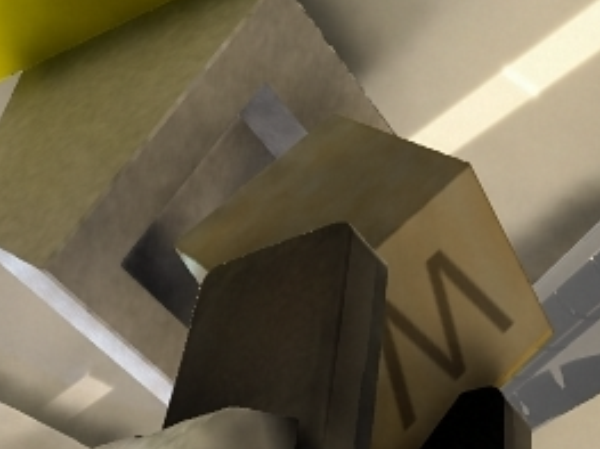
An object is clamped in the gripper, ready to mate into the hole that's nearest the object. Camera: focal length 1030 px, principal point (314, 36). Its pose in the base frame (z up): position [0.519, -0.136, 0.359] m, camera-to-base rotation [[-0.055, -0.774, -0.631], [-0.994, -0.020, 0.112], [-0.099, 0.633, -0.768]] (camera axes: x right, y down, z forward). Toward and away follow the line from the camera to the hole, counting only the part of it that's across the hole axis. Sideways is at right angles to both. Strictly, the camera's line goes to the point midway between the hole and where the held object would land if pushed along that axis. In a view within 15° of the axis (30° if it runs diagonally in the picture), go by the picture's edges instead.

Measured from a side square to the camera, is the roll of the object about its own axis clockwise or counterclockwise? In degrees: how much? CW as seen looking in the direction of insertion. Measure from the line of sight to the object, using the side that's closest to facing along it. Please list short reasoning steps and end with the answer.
Across its leading end, its midline runs from (225, 321) to (376, 187)
Square to the camera, that would run from (246, 341) to (358, 166)
So it's rolled about 20° clockwise
Answer: Clockwise, 20°
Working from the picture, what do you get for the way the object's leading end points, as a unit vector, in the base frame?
[-0.37, 0.62, -0.69]
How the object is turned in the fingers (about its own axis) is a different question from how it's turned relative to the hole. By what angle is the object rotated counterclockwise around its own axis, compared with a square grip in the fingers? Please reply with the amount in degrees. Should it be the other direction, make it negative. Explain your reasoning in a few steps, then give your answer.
Across its leading end, its midline runs from (225, 321) to (376, 187)
Square in the fingers, that would run from (234, 333) to (368, 175)
So it's rolled about 10° clockwise
Answer: -10
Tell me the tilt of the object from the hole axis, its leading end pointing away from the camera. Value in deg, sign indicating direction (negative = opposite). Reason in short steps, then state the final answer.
Leading end at (303, 252)
20 mm back along its center line: (384, 306)
If it were straight, that would be at (404, 289)
The difference has a component of 11.9 px toward the camera
At about 5.17 px/mm, that's 11.9 / 5.17 = 2.3 mm
Its rear end leans asin(2.3 / 20) = 7° that way, so its leading end points away from the camera
Answer: 7
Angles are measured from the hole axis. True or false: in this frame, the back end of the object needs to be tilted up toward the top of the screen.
True
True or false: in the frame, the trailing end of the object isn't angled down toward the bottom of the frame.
False
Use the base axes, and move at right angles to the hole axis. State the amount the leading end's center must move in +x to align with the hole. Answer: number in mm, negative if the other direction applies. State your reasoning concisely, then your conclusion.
Move down in the image ≈ 0.3 mm, along [-0.57, 0.30, 0.77]
Move away from the camera ≈ 3.1 mm, along [-0.74, -0.60, -0.31]
x: 0.3 × -0.57 + 3.1 × -0.74 = -2.5 mm
Answer: -2.5
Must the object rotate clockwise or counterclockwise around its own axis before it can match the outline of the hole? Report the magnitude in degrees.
Counterclockwise, 9°
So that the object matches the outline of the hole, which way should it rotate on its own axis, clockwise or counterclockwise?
Counterclockwise
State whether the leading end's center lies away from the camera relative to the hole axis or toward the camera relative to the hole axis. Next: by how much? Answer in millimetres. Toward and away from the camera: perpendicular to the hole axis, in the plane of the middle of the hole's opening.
Toward, 3.1 mm
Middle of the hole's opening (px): (260, 238)
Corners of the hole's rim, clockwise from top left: (264, 78), (375, 216), (256, 393), (119, 265)
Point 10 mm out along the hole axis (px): (302, 254)
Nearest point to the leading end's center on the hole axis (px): (317, 259)
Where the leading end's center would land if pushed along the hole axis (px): (246, 231)
